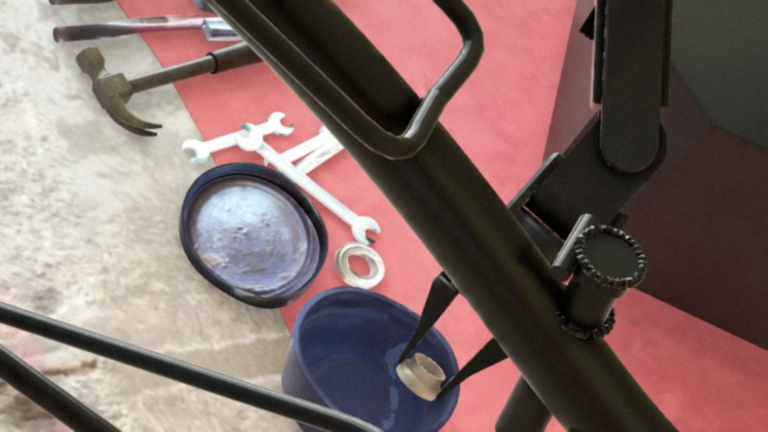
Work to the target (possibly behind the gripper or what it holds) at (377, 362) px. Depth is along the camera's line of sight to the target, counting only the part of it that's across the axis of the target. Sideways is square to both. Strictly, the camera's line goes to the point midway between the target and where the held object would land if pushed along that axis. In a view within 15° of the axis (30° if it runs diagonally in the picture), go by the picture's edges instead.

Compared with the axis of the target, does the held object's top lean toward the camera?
no

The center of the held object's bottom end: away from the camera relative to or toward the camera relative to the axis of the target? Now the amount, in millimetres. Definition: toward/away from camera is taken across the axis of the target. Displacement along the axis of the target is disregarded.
toward, 8.9 mm

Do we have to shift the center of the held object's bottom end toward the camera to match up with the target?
no

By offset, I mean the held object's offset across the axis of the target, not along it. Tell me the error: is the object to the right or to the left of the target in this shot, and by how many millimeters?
To the right, 33.0 millimeters

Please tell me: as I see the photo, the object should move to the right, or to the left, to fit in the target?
To the left

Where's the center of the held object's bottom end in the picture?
(415, 383)

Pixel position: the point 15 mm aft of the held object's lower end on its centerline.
(427, 369)

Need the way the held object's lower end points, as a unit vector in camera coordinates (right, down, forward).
[-0.62, 0.73, 0.29]

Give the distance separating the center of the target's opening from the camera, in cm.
175.6 cm

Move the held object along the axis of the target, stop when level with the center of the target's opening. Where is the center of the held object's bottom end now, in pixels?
(404, 396)
